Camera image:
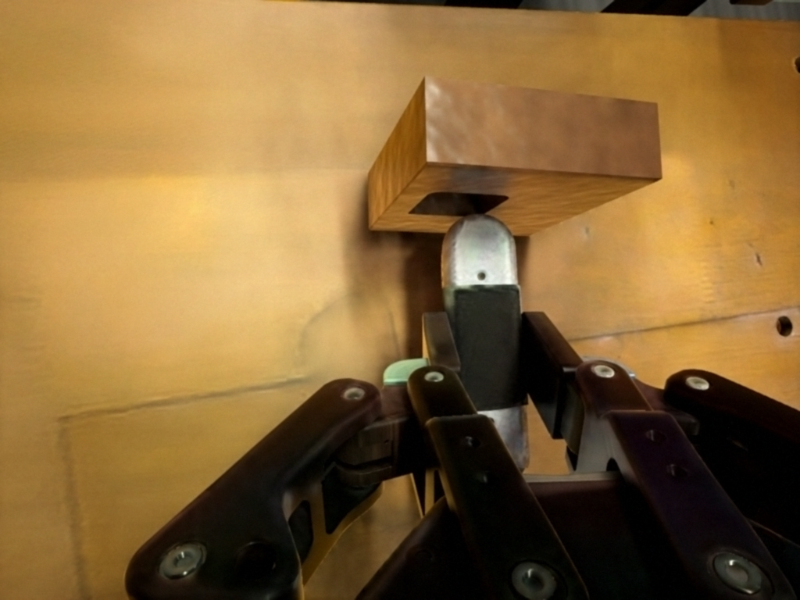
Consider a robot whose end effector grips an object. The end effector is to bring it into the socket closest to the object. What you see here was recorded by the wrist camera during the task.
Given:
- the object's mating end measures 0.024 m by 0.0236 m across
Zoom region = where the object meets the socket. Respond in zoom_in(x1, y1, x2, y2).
zoom_in(230, 170, 600, 540)
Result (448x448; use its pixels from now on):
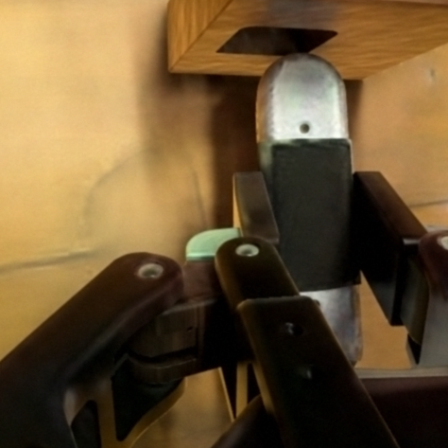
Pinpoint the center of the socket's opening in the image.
[275, 42]
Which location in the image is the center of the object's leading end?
[296, 63]
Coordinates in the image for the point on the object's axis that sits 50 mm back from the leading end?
[306, 242]
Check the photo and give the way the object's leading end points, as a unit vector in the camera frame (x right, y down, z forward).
[-0.03, -0.98, 0.18]
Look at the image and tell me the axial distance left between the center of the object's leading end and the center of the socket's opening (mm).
2.1 mm
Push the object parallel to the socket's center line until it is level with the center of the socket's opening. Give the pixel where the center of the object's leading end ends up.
[296, 56]
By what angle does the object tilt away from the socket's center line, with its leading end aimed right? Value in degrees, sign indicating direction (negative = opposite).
-1.2
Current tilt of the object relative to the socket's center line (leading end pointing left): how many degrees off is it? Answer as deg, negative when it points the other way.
1.2
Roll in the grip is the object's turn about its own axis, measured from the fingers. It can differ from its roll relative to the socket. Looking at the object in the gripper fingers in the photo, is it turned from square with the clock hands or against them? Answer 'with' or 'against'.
against
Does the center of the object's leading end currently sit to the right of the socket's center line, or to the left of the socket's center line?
right
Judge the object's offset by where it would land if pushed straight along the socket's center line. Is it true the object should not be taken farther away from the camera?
Yes
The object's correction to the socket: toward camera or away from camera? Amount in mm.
Toward camera, 16.2 mm.
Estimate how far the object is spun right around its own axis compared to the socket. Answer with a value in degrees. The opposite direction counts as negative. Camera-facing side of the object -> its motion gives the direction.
-17.8
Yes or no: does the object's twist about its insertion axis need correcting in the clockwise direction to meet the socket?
Yes
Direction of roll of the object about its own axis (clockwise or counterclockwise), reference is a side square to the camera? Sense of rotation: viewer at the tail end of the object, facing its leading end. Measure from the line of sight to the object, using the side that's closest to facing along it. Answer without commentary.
clockwise
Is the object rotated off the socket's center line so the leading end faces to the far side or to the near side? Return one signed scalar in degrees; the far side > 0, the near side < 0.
5.2
